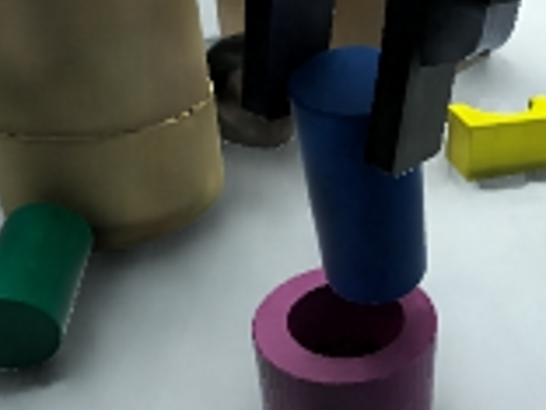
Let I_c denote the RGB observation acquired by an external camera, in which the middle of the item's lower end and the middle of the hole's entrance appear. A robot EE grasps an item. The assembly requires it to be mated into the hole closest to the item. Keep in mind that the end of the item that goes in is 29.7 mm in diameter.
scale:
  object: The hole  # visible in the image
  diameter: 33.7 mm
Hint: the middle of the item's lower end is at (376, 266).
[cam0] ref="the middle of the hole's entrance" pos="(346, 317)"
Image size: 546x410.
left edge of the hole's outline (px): (286, 319)
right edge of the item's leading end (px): (427, 262)
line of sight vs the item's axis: 43°
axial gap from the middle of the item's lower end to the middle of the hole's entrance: 13.7 mm
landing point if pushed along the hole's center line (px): (376, 303)
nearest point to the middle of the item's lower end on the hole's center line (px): (345, 279)
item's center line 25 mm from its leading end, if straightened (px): (375, 190)

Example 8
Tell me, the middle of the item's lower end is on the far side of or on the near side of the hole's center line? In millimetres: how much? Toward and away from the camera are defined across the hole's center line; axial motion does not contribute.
5.7 mm to the far side

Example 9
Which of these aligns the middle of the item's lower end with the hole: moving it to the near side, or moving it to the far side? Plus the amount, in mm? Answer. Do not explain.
5.7 mm to the near side

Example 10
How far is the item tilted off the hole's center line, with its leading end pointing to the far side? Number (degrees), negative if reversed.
10

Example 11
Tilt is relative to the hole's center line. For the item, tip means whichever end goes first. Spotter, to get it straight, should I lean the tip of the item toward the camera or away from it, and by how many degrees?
Toward the camera, 10°

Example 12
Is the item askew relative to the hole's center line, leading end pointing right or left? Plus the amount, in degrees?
4° right

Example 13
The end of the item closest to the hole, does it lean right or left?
It leans right.

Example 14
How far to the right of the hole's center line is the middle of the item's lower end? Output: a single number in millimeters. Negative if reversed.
8.6
